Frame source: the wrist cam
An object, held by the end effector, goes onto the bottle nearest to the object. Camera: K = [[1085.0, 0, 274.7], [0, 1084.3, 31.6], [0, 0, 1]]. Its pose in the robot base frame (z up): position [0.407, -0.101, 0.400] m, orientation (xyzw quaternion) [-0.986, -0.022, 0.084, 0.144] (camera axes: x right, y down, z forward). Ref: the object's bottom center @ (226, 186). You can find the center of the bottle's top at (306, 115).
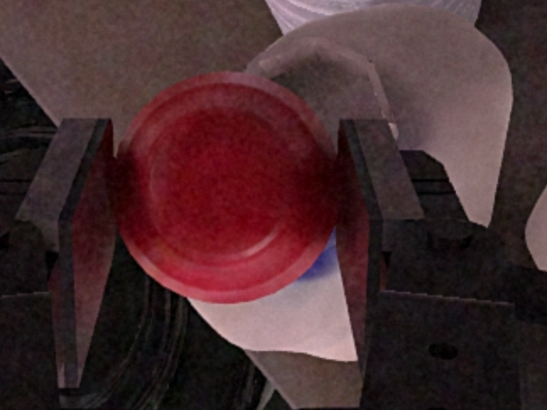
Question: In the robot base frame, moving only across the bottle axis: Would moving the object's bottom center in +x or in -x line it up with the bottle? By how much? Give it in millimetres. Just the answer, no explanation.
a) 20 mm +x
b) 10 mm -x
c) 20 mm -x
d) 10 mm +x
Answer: d
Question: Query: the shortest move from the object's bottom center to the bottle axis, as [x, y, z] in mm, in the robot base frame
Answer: [9.7, 14.2, 0.0]
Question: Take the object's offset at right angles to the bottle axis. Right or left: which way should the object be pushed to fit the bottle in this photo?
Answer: It should be pushed to the right.
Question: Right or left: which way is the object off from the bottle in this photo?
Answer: It's off to the left.
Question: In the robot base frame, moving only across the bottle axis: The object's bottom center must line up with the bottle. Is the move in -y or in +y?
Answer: +y
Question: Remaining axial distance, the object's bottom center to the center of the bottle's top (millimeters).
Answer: Can't tell exactly from nearly end-on: roughly 0 to 19 mm. A look from the side would settle it.
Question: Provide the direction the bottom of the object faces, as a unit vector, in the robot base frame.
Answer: [-0.18, 0.14, -0.97]
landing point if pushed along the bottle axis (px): (242, 198)
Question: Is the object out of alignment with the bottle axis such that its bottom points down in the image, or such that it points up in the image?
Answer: up
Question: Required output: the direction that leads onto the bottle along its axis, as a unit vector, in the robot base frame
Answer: [0.00, 0.00, -1.00]
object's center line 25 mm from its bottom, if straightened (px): (188, 156)
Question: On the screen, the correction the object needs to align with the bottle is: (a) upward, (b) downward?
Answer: (a) upward
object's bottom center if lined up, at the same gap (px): (295, 97)
